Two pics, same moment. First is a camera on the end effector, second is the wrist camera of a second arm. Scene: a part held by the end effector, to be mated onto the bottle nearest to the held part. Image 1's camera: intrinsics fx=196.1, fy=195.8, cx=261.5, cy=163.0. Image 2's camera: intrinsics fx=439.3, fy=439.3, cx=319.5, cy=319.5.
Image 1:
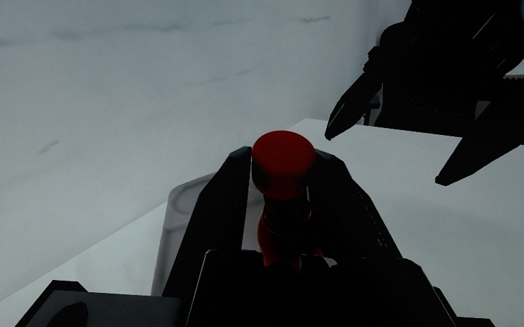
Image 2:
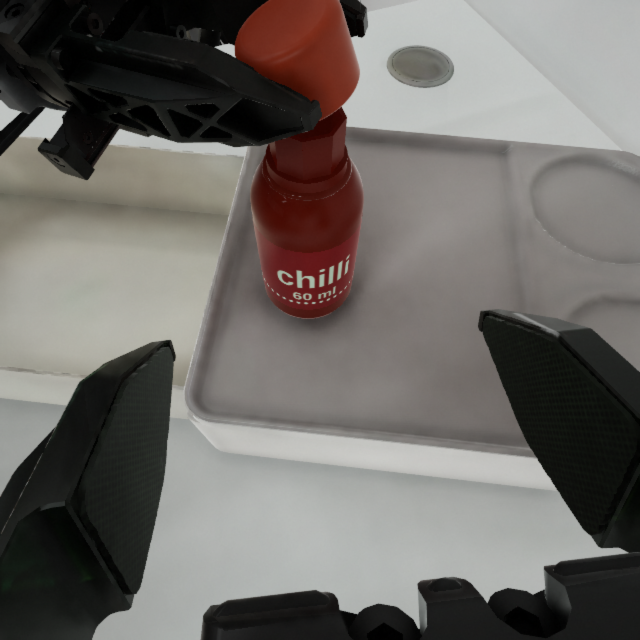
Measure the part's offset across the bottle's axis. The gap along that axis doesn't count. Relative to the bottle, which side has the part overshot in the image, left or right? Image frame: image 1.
Left

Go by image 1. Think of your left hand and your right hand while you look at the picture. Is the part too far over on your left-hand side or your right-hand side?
It's too far over on the left-hand side.

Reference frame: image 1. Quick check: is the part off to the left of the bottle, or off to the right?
It's off to the left.

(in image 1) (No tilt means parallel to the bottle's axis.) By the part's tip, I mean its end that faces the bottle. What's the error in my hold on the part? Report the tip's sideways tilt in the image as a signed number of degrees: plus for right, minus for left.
-10°

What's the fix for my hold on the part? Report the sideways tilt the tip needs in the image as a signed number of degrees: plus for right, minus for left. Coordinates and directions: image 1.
10°

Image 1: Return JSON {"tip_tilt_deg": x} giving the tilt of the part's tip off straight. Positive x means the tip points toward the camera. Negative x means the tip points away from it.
{"tip_tilt_deg": -18}

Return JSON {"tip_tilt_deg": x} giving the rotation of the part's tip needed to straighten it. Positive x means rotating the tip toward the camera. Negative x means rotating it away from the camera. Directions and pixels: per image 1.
{"tip_tilt_deg": 18}

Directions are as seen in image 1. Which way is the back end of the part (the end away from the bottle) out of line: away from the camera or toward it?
Toward it
